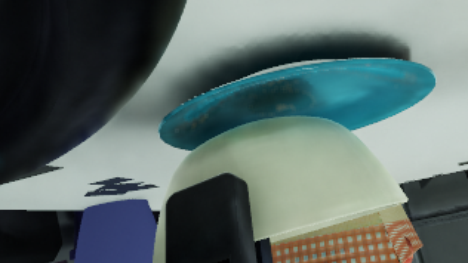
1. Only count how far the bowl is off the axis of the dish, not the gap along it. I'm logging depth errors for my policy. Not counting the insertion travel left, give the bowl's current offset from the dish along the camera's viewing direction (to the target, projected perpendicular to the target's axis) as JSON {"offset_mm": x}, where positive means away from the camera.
{"offset_mm": -7}
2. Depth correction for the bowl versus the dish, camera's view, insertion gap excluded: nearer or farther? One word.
farther
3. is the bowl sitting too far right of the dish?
no
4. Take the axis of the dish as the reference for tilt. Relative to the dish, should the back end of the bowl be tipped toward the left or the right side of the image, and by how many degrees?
Toward the left side, 5 degrees
